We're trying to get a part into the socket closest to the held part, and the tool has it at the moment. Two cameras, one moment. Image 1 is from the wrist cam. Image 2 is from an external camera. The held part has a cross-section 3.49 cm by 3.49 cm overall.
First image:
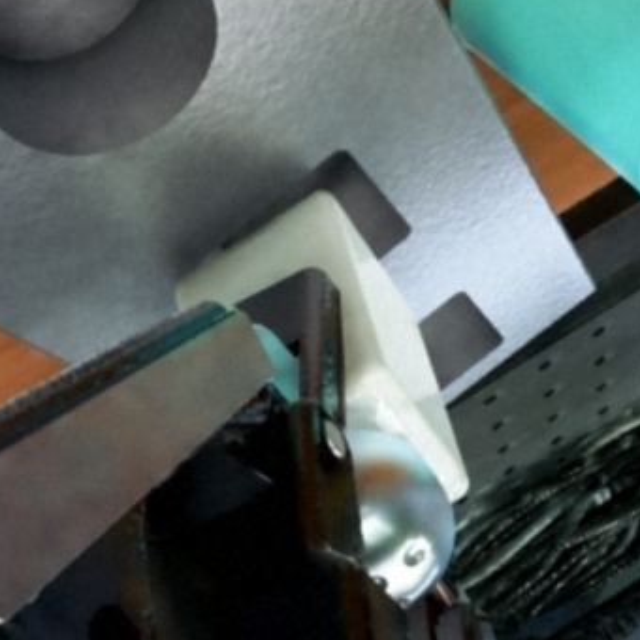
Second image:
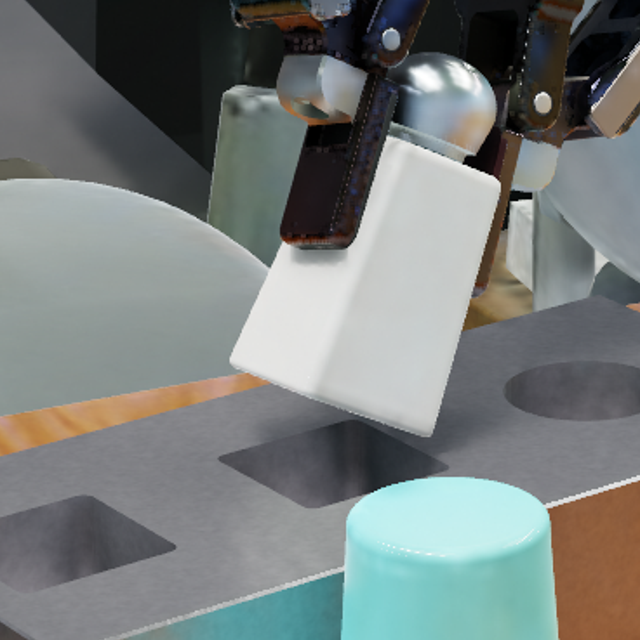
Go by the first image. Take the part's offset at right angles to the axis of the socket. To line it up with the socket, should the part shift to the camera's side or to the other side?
the other side

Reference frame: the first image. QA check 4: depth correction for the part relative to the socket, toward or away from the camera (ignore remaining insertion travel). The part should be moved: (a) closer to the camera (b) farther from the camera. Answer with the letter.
b

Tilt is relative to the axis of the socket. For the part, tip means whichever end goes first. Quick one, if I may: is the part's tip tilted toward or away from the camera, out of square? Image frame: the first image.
Away

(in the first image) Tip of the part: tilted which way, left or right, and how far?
8° to the right

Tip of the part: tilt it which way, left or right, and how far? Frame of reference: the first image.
8° to the left

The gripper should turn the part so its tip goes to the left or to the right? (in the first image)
So the tip goes to the left.

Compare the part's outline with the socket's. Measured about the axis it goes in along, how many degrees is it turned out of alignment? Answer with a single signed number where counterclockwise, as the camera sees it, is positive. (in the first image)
-4 degrees

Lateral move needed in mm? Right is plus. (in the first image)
7.7 mm

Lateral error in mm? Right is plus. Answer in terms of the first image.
-7.7 mm

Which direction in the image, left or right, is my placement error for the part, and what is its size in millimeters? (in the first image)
Left, 7.7 mm
